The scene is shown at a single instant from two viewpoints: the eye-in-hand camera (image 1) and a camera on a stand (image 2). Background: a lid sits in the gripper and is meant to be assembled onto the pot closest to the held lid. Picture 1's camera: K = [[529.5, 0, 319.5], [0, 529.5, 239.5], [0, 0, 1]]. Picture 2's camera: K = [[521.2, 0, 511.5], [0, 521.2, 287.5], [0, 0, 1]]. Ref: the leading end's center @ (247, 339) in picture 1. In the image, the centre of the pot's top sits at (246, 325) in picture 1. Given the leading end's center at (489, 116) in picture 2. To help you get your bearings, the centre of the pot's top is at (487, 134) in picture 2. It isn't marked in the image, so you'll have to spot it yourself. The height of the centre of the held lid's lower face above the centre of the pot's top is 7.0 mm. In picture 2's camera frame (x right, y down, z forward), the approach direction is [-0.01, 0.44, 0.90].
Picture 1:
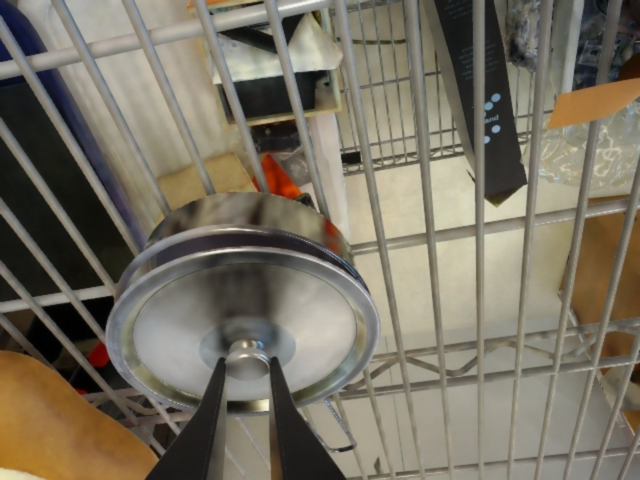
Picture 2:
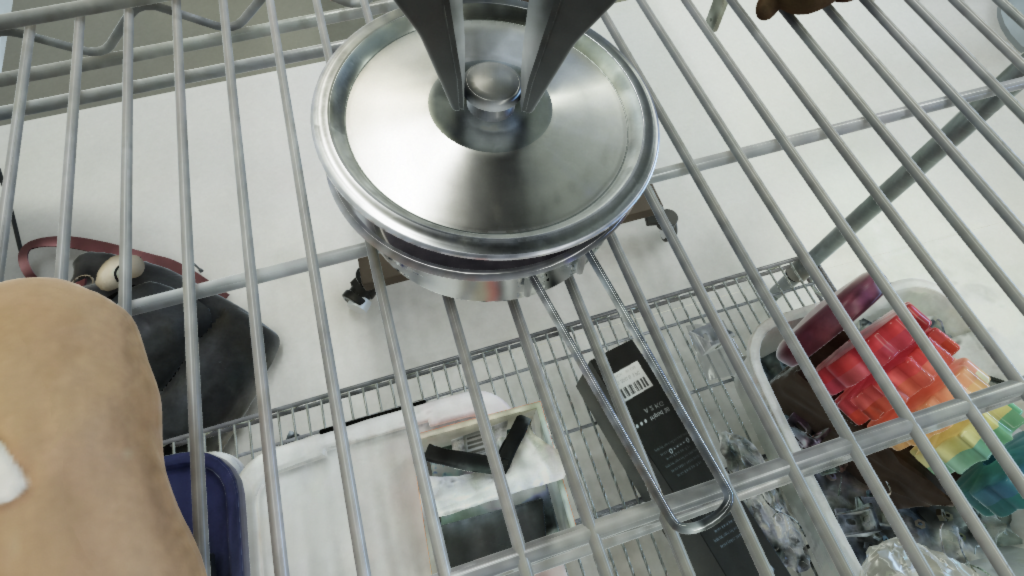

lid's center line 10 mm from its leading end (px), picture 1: (248, 361)
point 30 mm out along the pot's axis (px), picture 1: (239, 394)
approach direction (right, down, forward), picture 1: [-0.02, -0.67, 0.74]
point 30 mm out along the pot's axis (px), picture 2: (483, 50)
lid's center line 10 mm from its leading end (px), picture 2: (492, 90)
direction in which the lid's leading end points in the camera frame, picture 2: [-0.10, 0.44, 0.89]
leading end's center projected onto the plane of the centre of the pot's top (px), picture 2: (490, 133)
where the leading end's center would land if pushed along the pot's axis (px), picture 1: (249, 324)
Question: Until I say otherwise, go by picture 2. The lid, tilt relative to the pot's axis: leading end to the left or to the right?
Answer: left
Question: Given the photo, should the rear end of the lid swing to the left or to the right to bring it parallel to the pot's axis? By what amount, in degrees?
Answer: 4.9° left
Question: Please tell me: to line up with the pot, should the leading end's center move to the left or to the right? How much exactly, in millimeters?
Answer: 1.1 mm left
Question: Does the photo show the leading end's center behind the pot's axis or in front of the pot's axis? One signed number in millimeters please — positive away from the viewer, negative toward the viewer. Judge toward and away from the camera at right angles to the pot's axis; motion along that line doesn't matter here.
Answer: 0.3
